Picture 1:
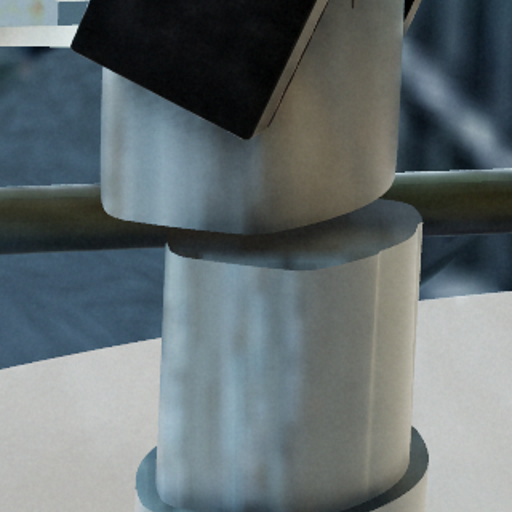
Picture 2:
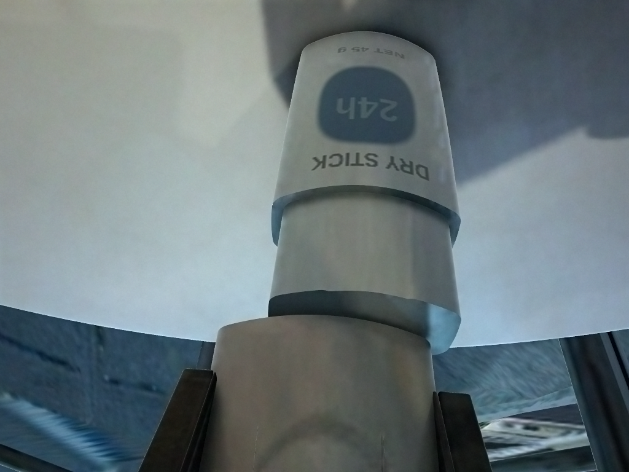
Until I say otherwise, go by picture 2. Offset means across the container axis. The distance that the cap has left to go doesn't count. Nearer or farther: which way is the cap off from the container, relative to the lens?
Farther
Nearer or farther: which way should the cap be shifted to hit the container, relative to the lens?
Nearer
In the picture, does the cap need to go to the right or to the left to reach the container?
It needs to go to the right.
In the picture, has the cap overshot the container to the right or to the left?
It has overshot to the left.
